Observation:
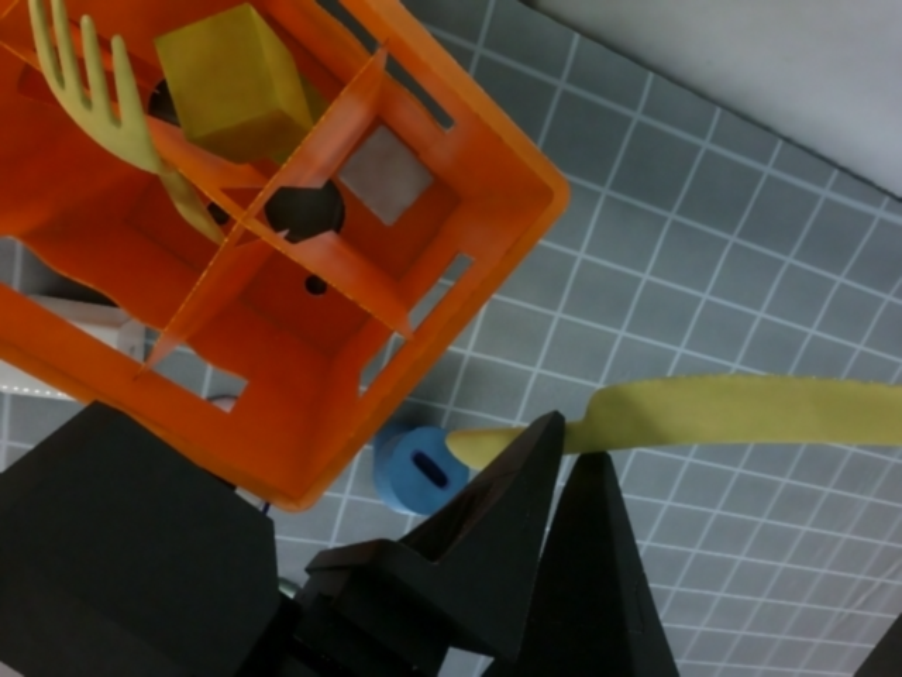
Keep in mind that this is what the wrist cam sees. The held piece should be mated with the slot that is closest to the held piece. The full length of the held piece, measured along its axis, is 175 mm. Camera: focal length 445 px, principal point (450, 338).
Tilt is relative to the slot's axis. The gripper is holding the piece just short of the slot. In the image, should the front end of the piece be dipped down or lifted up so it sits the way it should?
down
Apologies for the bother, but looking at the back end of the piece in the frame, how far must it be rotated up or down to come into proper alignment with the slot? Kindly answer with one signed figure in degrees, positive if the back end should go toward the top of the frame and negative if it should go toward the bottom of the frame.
+2°
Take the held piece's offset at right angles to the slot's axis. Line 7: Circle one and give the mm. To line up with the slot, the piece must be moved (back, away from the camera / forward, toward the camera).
Forward, toward the camera, 2.2 mm
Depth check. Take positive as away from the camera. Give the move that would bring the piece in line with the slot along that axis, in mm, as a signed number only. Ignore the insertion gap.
-2.2
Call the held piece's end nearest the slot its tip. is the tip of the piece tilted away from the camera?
no
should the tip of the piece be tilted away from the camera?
yes
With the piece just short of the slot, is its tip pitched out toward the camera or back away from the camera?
Out toward the camera
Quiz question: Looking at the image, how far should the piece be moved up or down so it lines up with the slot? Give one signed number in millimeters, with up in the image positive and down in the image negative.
-6.7 mm
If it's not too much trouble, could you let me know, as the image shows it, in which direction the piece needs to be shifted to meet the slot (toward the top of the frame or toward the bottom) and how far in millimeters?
Toward the bottom of the frame, 6.7 mm
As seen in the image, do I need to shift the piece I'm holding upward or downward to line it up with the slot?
downward
